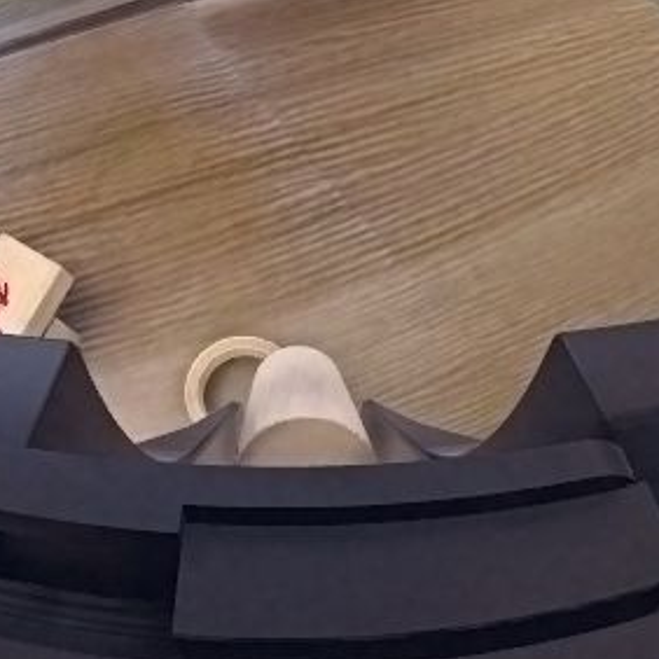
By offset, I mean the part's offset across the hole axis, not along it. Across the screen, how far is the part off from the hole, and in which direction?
19.3 mm to the right

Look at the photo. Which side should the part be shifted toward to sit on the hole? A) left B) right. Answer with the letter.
A

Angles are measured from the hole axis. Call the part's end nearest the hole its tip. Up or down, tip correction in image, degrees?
Down 20°

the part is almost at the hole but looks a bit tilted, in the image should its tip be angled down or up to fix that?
its tip should be angled down.

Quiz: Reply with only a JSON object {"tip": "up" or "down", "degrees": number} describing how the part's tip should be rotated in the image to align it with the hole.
{"tip": "down", "degrees": 20}
